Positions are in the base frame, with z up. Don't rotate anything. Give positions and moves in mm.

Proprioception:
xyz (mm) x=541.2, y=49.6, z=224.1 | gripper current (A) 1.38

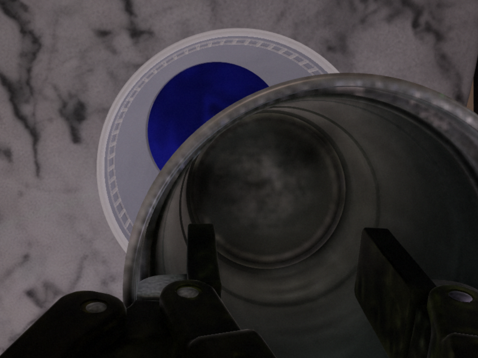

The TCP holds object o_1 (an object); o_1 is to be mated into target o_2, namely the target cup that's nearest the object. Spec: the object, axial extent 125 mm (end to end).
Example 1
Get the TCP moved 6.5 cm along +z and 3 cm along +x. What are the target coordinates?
x=571.2, y=49.6, z=289.1

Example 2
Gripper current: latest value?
1.38 A
